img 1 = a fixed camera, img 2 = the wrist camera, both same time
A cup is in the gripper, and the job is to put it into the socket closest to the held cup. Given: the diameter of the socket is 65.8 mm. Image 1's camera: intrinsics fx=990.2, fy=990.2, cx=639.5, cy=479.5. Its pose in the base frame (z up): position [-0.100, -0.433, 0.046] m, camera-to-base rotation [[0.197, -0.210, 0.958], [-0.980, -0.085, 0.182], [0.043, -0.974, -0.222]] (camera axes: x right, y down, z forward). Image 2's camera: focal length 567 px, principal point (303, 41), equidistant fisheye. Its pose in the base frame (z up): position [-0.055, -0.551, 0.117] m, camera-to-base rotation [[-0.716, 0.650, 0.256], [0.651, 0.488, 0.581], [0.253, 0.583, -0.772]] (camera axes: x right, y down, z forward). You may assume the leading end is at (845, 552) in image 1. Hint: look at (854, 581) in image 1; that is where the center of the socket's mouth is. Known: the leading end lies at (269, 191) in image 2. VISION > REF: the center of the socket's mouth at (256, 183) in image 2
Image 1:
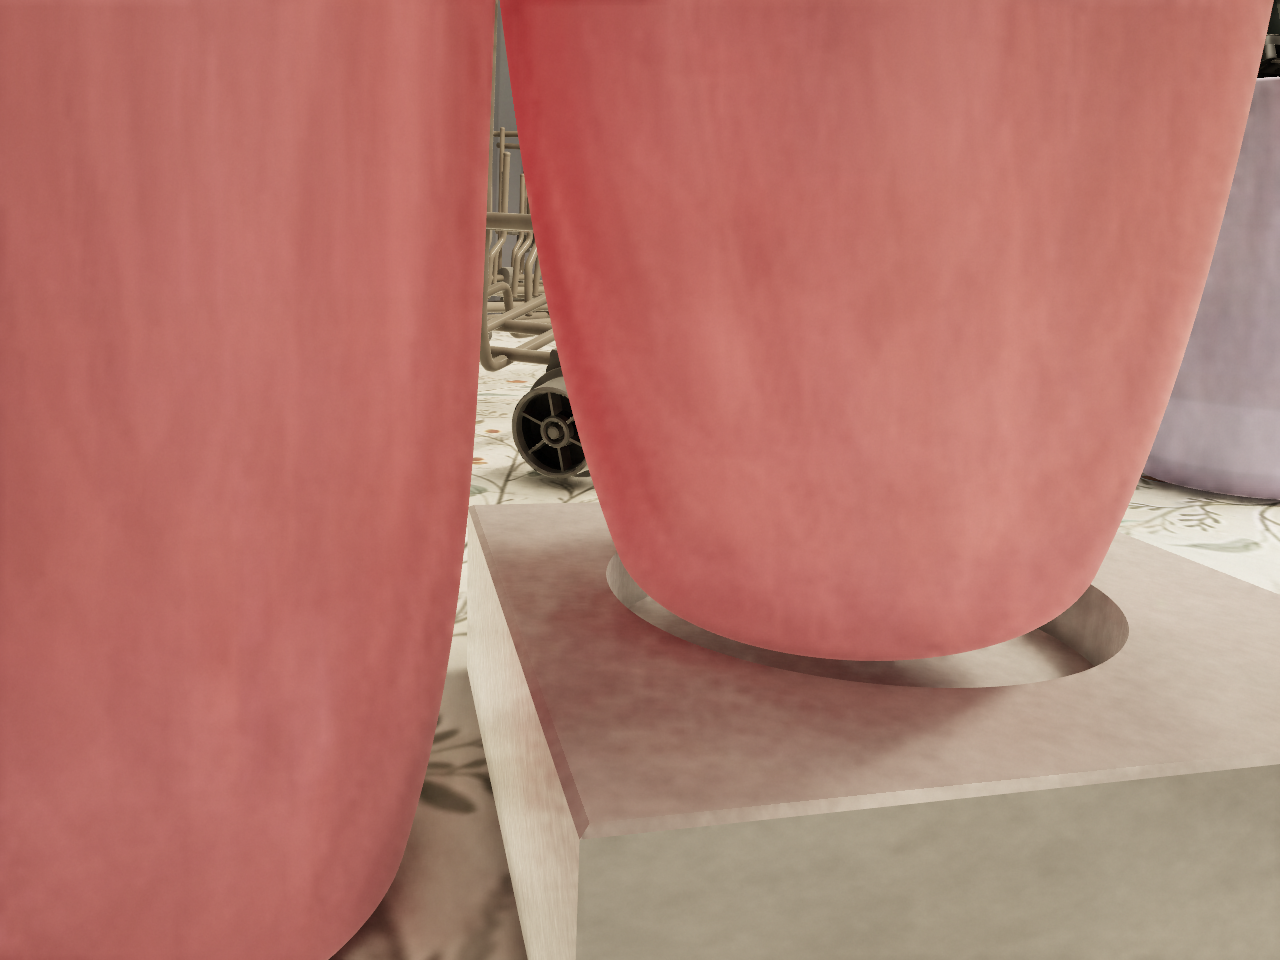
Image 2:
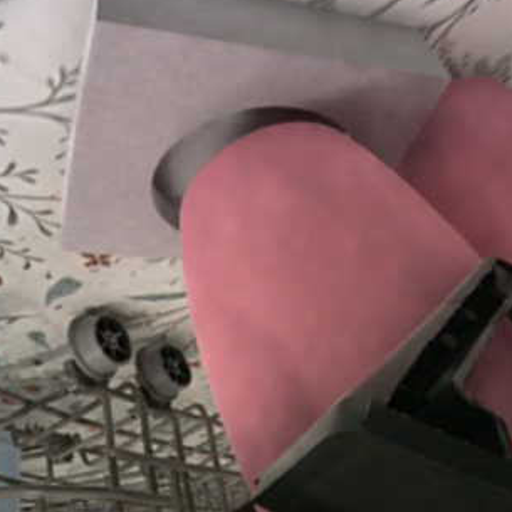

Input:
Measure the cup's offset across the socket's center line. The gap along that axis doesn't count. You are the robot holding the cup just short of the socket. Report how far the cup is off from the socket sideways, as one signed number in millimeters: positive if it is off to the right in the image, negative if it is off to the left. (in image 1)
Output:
-1.5 mm
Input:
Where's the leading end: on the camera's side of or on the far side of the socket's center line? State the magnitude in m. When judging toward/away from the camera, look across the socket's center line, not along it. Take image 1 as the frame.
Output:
0.0030 m to the camera's side
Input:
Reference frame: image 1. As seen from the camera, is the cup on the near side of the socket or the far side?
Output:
near
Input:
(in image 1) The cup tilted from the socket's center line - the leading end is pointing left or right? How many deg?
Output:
3° right
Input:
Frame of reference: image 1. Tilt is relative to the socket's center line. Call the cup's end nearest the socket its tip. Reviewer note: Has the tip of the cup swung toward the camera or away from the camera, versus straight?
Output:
The tip has swung 10° away from the camera.
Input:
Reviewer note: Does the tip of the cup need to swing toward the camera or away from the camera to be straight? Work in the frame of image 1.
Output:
The tip needs to swing 10° toward the camera.
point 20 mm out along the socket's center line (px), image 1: (868, 432)
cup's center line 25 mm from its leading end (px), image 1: (851, 364)
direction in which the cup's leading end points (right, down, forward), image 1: [0.05, 0.93, 0.37]
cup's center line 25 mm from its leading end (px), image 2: (302, 251)
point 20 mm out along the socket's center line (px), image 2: (269, 235)
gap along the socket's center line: 0.0046 m
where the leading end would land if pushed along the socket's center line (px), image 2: (266, 180)
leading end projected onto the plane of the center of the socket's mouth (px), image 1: (842, 587)
